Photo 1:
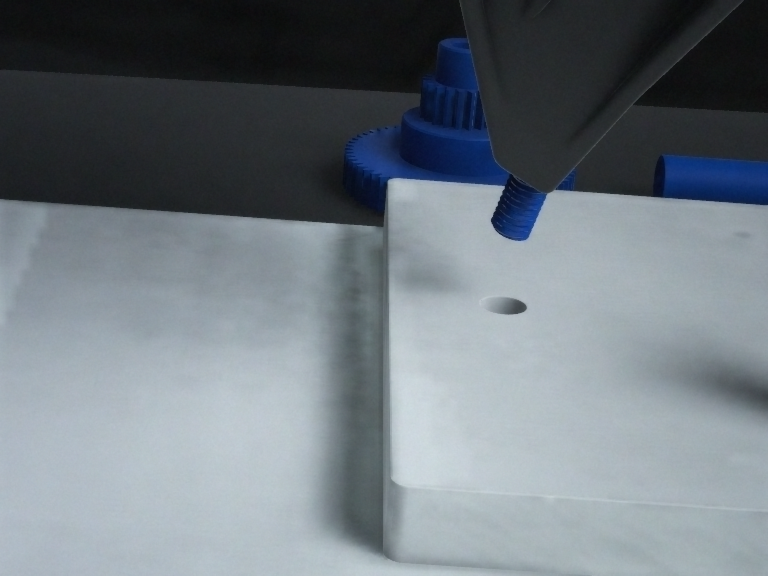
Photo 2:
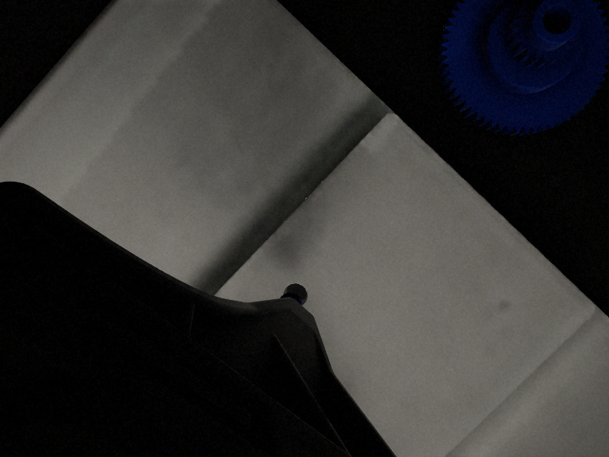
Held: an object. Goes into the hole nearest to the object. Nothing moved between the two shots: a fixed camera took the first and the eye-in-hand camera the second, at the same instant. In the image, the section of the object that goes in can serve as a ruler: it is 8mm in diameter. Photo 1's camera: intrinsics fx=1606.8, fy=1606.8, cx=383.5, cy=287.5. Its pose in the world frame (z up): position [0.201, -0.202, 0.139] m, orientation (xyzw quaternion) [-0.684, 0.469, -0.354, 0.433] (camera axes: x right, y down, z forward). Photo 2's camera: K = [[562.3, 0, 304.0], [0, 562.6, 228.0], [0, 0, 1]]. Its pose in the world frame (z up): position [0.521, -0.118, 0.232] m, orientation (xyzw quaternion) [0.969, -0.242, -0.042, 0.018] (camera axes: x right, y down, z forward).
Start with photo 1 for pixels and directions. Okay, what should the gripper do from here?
Tilt the object's rear end 14° left and 11° farther from the camera, pivoting on its leading end. Then slide it straight in.
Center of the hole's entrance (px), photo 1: (503, 304)
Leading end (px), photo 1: (509, 228)
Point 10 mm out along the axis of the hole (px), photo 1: (508, 257)
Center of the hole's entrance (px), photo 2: (295, 295)
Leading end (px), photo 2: (290, 302)
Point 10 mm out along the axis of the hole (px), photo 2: (292, 300)
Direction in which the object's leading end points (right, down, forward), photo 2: [0.06, -0.36, 0.93]
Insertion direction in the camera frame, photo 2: [0.07, -0.06, 1.00]
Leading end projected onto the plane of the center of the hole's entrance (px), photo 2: (294, 294)
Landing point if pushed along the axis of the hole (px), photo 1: (501, 304)
